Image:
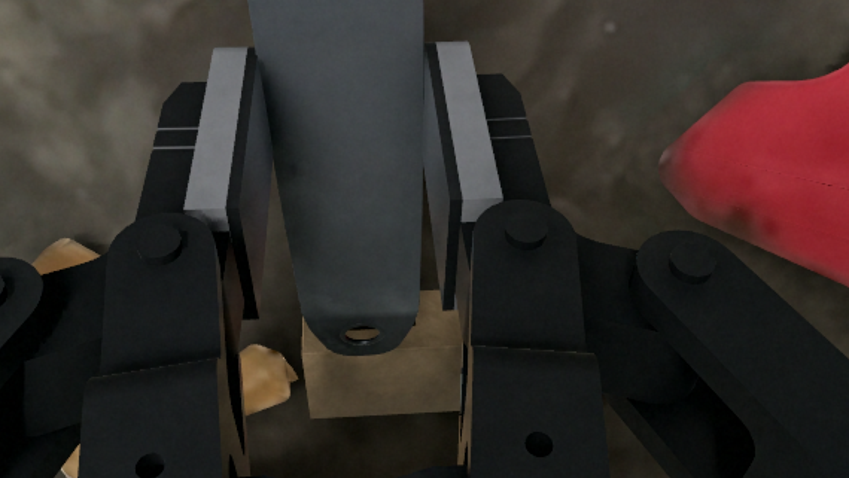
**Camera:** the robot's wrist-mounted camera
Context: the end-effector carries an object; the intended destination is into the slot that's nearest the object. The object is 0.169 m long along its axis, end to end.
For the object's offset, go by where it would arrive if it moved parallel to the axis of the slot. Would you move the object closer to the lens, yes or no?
No
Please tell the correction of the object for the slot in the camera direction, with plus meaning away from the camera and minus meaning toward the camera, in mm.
+12.4 mm
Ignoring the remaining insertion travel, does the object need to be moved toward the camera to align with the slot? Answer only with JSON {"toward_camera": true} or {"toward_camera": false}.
{"toward_camera": false}
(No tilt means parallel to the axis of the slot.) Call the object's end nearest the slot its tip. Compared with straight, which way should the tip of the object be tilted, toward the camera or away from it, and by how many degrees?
Toward the camera, 9°
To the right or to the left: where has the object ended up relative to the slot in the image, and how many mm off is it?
To the left, 2.2 mm
